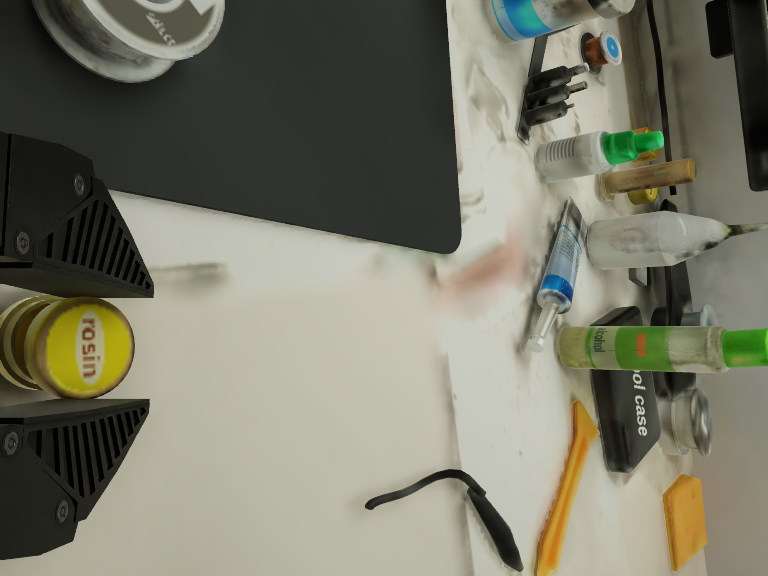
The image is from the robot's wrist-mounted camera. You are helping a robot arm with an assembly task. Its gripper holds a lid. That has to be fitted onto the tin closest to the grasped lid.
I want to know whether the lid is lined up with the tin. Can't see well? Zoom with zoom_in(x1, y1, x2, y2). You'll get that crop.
zoom_in(0, 270, 170, 440)
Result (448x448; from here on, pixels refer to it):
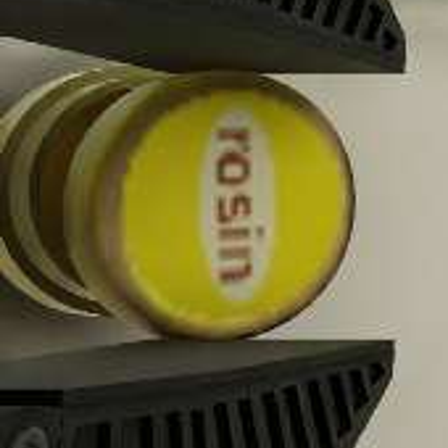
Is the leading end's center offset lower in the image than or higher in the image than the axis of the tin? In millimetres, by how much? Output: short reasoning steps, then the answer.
Leading end at (200, 205), tin at (152, 189)
Gap along the axis ≈ 13.0 mm
Pushed straight on, it lands at (154, 207)
Its miss has a component of 18.7 px toward the bottom of the picture
Scale that way ≈ 8.51 px/mm
Offset = 18.7 / 8.51 = 2.2 mm
=> 2.2 mm lower
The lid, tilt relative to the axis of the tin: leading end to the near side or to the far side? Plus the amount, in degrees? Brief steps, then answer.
Leading end at (200, 205)
10 mm back along its center line: (245, 204)
If it were straight, that would be at (239, 203)
The difference has a component of 5.4 px to the far side
At about 9.12 px/mm, that's 5.4 / 9.12 = 0.6 mm
Its tail end leans asin(0.6 / 10) = 3° that way, so its leading end points to the near side
=> 3 degrees to the near side
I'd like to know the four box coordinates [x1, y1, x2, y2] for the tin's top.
[28, 74, 264, 304]
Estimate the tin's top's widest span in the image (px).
237
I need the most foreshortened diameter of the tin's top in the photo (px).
225
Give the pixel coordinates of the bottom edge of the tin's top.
(155, 304)
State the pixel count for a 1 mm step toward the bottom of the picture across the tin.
8.5
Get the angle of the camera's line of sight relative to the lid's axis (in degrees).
26
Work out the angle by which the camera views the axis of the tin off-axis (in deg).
22
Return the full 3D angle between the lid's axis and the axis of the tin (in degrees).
4
